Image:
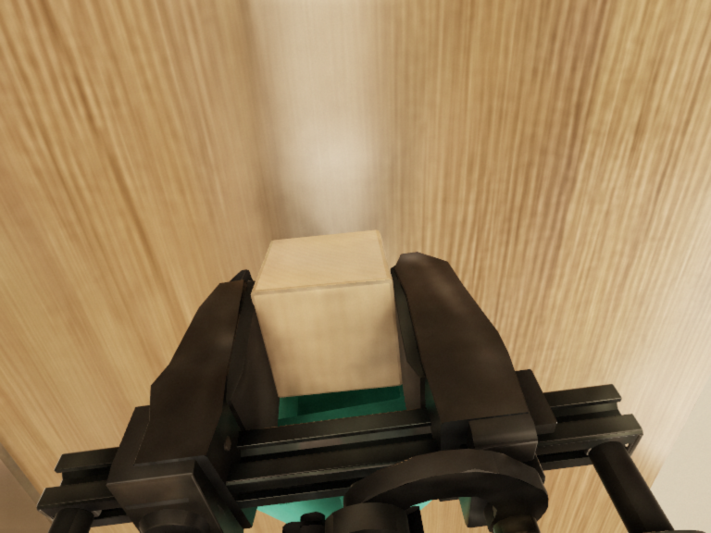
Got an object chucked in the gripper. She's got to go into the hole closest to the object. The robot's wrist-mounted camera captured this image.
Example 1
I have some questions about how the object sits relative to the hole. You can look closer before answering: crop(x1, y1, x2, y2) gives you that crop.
crop(240, 220, 500, 480)
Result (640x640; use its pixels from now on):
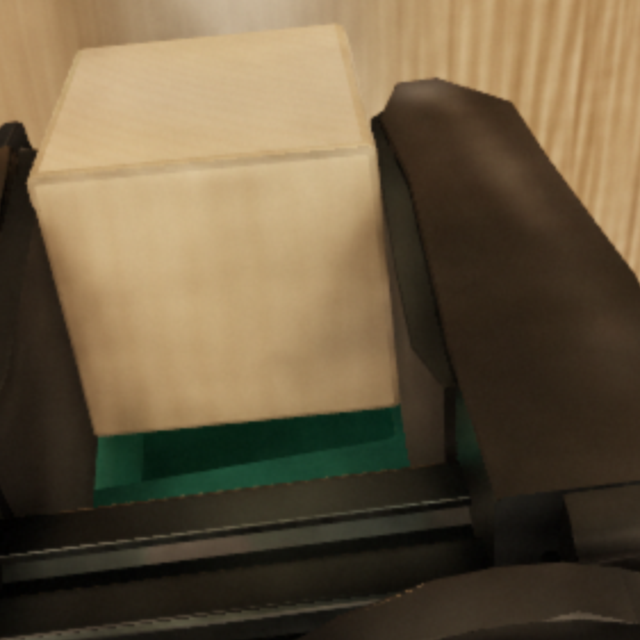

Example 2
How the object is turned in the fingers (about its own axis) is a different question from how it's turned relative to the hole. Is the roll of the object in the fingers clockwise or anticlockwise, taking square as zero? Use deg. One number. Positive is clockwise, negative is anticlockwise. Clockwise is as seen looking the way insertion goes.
+1

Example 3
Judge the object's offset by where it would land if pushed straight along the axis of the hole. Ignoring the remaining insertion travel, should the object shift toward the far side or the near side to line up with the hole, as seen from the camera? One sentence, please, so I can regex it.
It should shift toward the far side.

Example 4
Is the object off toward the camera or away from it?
toward

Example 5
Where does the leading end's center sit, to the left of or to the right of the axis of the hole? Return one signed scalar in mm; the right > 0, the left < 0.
+1.7

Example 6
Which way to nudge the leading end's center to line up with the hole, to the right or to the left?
left

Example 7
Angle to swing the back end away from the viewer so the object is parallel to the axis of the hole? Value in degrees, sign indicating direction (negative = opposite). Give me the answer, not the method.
-6

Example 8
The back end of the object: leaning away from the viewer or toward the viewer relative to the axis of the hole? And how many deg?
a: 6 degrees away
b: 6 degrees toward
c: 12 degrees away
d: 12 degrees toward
a

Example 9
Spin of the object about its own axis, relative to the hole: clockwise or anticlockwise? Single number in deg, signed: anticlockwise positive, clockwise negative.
-1

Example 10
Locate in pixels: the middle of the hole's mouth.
[237, 357]

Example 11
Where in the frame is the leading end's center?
[247, 334]

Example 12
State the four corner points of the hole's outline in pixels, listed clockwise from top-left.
[111, 294], [360, 248], [396, 437], [85, 491]

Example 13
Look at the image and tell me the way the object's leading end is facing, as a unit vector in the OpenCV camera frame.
[0.11, 0.91, 0.41]

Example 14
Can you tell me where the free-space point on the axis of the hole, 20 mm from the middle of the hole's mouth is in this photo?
[197, 218]

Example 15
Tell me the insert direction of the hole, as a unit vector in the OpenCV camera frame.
[0.18, 0.84, 0.51]

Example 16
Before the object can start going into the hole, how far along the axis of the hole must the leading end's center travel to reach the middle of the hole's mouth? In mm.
4.3 mm

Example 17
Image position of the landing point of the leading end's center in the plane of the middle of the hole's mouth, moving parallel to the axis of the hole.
[255, 362]

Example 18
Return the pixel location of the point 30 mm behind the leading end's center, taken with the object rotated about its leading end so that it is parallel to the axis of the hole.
[184, 105]

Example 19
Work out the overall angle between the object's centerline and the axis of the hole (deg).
8 degrees
